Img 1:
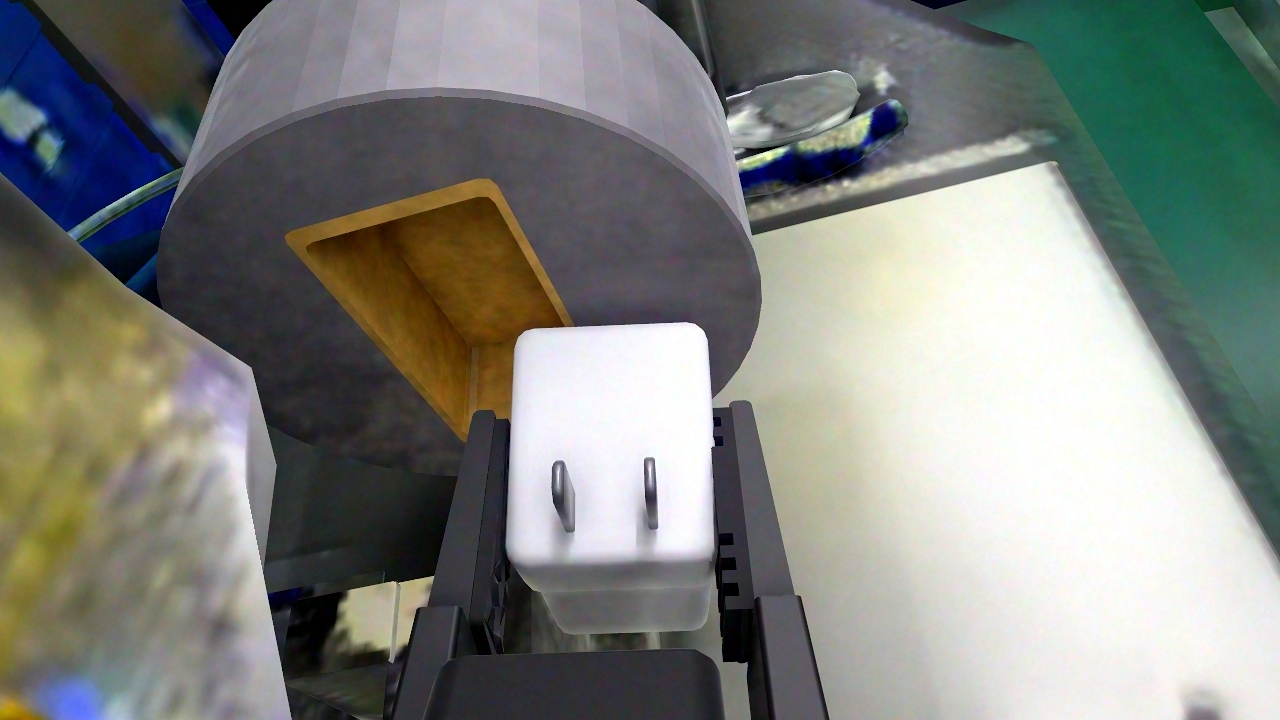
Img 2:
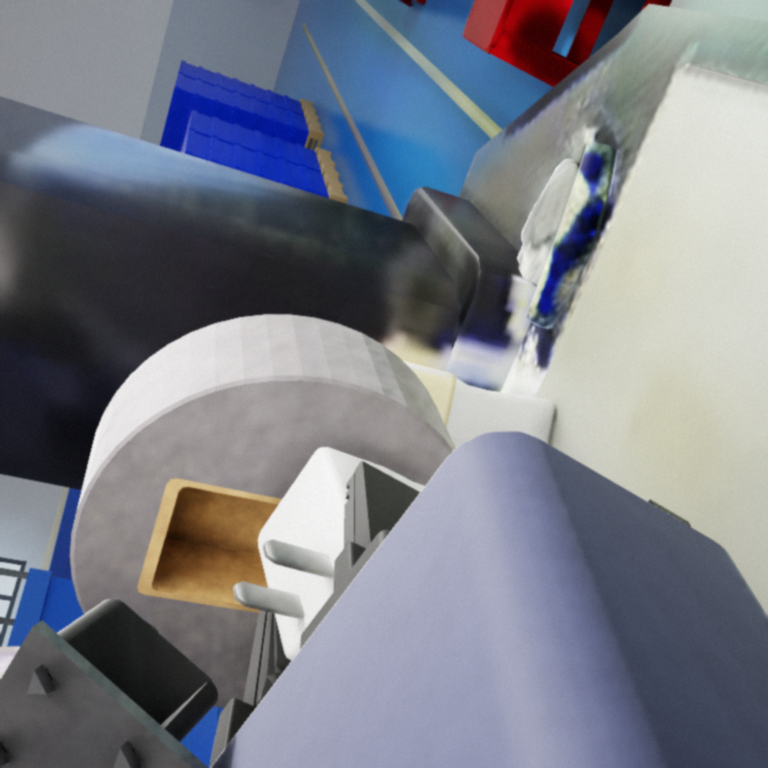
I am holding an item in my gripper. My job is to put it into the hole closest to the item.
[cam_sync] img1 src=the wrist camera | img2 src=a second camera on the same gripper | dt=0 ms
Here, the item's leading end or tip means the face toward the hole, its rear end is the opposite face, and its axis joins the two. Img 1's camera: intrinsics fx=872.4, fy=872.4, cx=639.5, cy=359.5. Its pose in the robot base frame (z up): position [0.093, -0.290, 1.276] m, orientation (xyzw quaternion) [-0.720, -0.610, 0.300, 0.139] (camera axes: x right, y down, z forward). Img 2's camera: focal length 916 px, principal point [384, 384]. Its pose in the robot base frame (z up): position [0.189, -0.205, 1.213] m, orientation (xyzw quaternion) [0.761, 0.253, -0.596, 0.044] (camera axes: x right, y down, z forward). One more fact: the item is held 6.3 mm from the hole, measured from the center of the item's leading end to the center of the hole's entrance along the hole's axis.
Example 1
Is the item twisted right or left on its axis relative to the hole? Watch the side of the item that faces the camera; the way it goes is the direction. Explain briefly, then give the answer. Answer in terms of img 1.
Across its leading end, its midline runs from [543, 400] to [699, 394]
Matched to the hole, that would run from [547, 407] to [697, 387]
So it's rolled about 13° right
So: right
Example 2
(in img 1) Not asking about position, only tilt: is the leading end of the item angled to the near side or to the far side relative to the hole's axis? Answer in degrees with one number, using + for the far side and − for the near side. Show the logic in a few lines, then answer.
Leading end at [620, 397]
30 mm back along its center line: [623, 544]
If it were straight, that would be at [631, 533]
The difference has a component of 13.5 px to the far side
At about 2.45 px/mm, that's 13.5 / 2.45 = 5.5 mm
Its rear end leans asin(5.5 / 30) = 11° that way, so its leading end points to the near side
So: -11
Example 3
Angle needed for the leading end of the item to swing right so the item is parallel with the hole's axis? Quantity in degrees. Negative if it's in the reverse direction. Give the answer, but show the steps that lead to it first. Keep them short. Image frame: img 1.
Leading end at [620, 397]
30 mm back along its center line: [623, 544]
If it were straight, that would be at [631, 533]
The difference has a component of 6.0 px left
At about 5.44 px/mm, that's 6.0 / 5.44 = 1.1 mm
Its rear end leans asin(1.1 / 30) = 2° that way, so its leading end points right
So: -2
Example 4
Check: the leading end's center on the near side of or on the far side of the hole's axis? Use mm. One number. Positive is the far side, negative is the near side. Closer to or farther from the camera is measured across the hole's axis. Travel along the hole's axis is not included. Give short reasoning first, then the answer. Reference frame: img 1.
Img 1: leading end at [620, 397], hole at [475, 335]
Img 2: leading end at [388, 521], hole at [282, 560]
Let g be the gap along the axis, d the offset away from img 1's camera, and s the offset to the right in img 1
s ≈ 28.1 mm
In img 1 it looks 11.0 mm out along the axis: 0.78 g + 0.62 d - 0.07 s = 11.0
In img 2 it looks 28.2 mm across the axis (right is positive): 0.75 d + 0.66 s = 28.2
Solving: g = 6.4 mm, d = 12.9 mm
So: +12.9
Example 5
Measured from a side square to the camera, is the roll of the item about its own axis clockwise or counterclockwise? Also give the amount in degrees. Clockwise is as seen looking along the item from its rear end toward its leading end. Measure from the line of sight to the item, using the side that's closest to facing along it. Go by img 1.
counterclockwise, 3 degrees
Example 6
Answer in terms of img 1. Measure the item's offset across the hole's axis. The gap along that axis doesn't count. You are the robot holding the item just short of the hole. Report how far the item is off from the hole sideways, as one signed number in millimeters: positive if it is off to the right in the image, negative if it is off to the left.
+28.1 mm
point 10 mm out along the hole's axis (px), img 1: [473, 377]
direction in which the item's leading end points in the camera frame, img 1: [-0.02, -0.89, 0.45]
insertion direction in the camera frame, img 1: [-0.08, -0.79, 0.60]
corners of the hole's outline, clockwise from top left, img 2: [180, 485], [413, 530], [373, 626], [149, 589]
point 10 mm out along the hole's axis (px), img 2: [285, 583]
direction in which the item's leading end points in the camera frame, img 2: [-0.28, -0.55, 0.79]
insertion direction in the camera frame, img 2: [-0.16, -0.44, 0.88]
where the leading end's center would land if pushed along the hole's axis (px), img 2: [384, 507]
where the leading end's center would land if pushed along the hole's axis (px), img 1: [619, 372]
